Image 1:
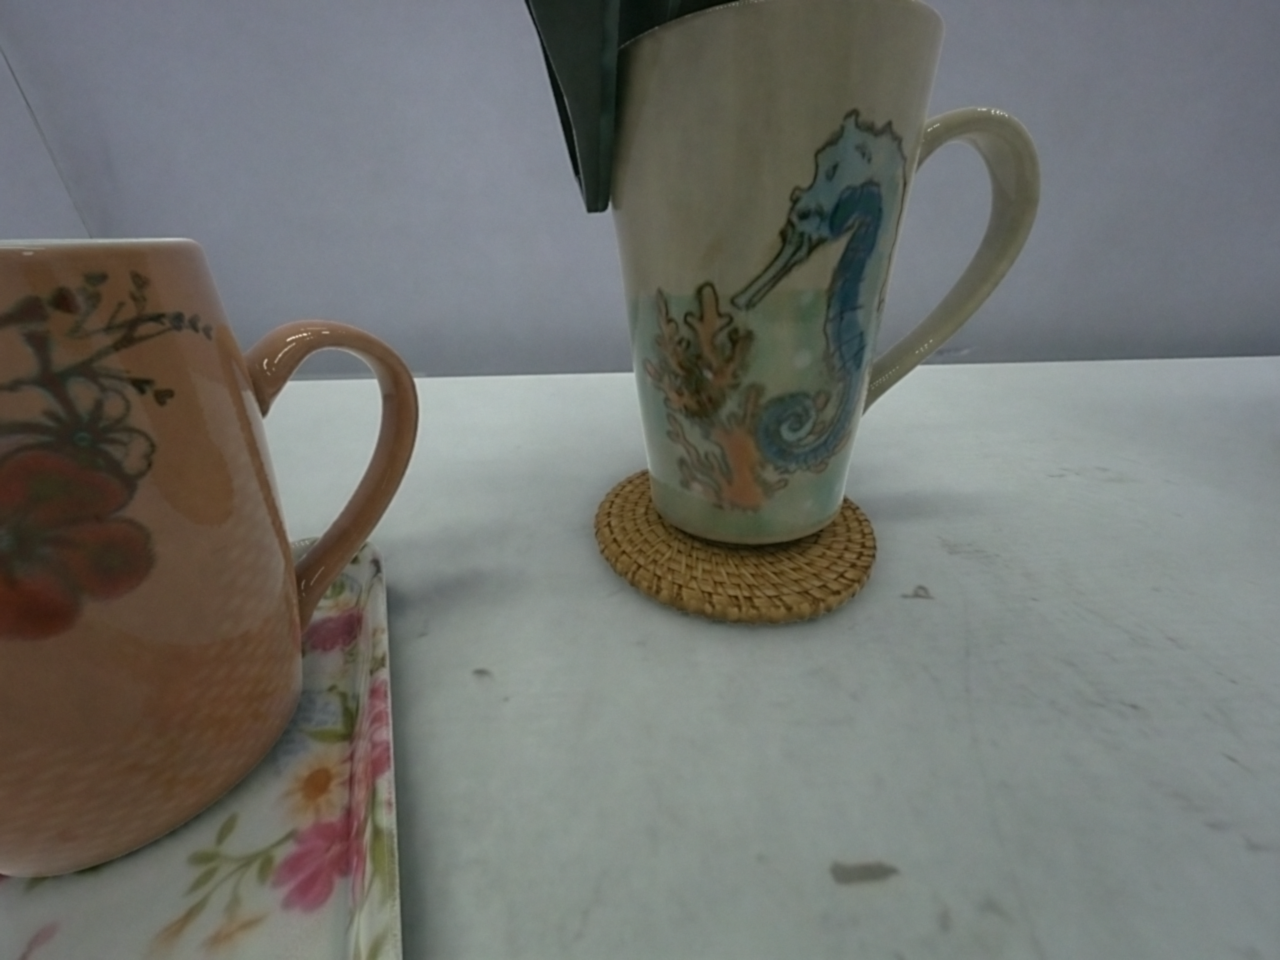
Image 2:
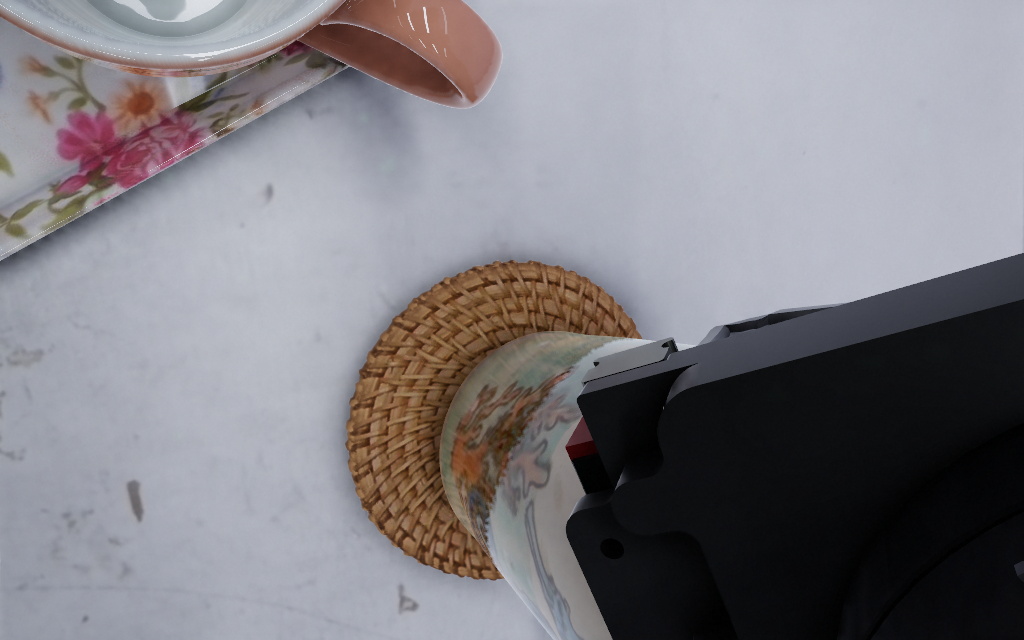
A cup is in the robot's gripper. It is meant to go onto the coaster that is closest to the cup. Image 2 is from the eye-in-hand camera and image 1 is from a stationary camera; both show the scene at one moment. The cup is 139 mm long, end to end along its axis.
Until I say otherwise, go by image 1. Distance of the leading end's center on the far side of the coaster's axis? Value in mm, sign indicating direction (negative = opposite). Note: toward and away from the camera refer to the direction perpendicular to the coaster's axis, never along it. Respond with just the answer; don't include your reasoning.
11.1
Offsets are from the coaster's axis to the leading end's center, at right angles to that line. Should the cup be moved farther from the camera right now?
No
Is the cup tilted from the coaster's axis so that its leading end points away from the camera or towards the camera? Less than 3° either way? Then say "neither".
neither
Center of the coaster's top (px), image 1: (733, 513)
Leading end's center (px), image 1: (742, 494)
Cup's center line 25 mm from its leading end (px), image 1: (744, 438)
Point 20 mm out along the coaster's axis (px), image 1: (738, 468)
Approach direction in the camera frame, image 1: [0.00, 0.88, 0.47]
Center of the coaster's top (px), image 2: (515, 430)
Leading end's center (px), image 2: (547, 444)
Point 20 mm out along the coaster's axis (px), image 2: (538, 449)
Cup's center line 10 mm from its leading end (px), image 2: (560, 451)
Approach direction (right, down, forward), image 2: [-0.36, -0.17, 0.92]
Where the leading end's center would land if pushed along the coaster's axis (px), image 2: (543, 441)
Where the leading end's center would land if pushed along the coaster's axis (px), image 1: (742, 500)
